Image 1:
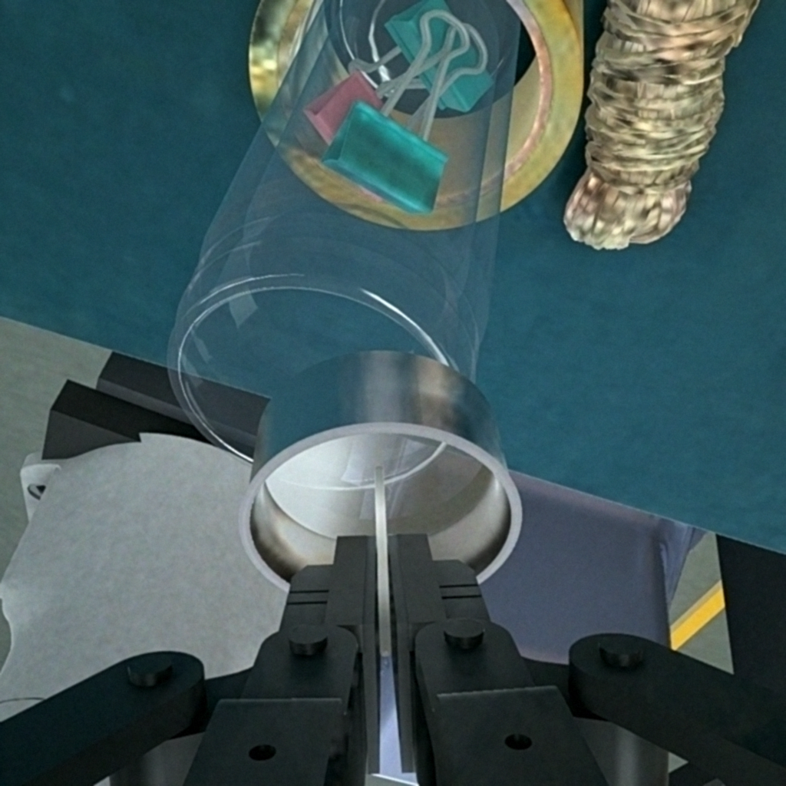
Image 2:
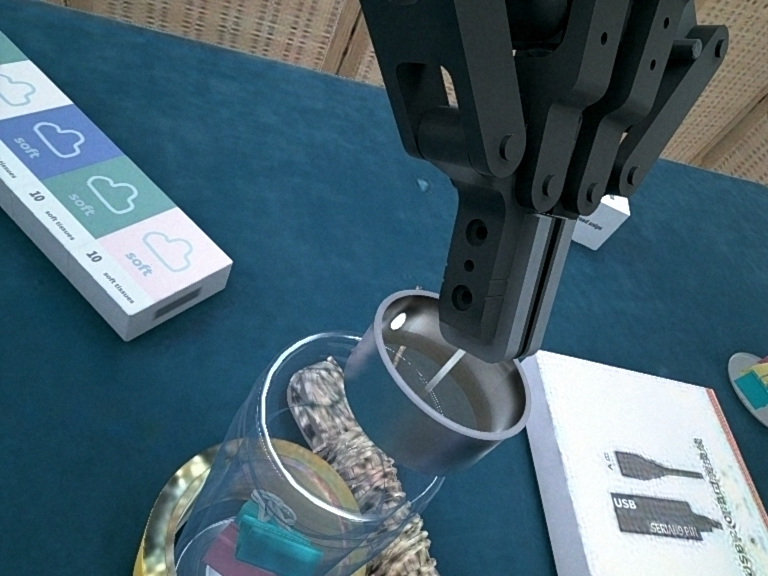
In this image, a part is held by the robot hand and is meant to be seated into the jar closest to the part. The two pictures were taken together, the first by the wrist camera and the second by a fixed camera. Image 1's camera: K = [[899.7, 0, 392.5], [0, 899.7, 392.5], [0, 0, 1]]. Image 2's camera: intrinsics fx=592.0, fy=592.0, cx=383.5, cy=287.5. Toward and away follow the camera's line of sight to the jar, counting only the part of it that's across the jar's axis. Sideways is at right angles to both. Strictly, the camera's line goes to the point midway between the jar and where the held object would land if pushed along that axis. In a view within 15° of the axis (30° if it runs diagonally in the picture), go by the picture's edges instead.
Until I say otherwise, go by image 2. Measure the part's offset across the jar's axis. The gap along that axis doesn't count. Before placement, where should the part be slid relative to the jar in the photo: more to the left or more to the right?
It should be slid more to the left.
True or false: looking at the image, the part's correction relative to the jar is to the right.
False
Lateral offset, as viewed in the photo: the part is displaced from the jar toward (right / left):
Right
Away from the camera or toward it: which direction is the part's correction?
Toward the camera.
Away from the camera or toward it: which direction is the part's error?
Away from the camera.
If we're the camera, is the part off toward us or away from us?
away from us
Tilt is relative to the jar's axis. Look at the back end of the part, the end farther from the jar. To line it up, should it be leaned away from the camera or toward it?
Toward it
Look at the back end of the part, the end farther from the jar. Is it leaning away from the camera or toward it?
Away
